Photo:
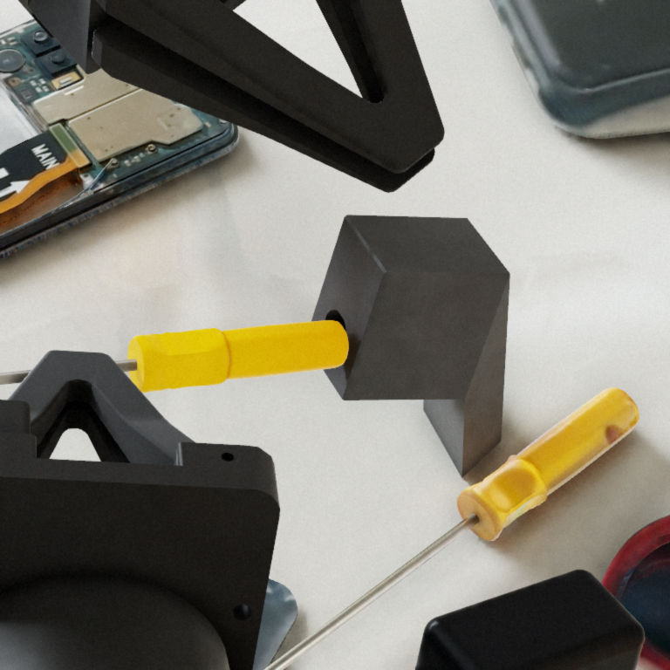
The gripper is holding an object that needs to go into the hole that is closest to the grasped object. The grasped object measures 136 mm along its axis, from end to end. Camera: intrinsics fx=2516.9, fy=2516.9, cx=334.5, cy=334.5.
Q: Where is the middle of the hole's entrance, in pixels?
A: (333, 335)
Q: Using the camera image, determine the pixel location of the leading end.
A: (342, 342)
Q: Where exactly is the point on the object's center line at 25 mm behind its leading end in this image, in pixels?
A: (243, 353)
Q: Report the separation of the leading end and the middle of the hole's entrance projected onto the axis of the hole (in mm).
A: 1.8
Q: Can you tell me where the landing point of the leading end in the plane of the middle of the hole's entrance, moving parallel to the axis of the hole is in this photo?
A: (349, 342)
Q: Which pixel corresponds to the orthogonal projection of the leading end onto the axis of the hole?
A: (327, 335)
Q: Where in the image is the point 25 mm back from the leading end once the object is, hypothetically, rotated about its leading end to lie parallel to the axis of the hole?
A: (246, 342)
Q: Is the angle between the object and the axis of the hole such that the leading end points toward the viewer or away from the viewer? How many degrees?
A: 5.6 degrees toward
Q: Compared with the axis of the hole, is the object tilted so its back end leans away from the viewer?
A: yes
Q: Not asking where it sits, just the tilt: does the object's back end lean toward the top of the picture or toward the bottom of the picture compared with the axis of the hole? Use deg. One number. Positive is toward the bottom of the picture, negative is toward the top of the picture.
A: 5.8
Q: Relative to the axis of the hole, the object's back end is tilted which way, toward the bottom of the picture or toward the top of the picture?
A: down
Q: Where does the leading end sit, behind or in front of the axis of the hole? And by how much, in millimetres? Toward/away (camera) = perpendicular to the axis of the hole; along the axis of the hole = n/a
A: 7.8 mm in front
